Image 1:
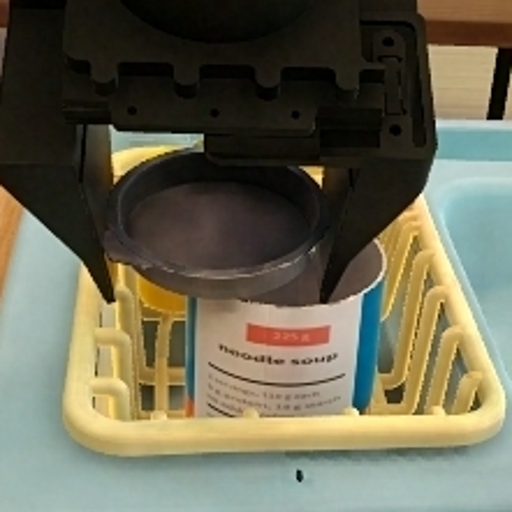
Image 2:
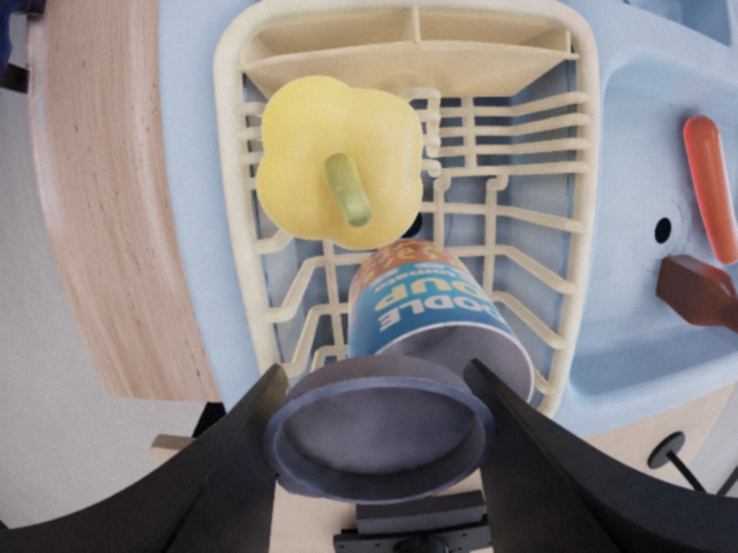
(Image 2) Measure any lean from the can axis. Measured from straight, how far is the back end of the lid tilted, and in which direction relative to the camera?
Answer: 8°, away from the camera
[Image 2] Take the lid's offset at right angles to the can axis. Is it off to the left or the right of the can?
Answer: left
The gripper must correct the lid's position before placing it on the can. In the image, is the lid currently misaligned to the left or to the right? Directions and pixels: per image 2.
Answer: To the left
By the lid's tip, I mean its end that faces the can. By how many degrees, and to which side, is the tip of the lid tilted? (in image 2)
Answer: 3° to the right
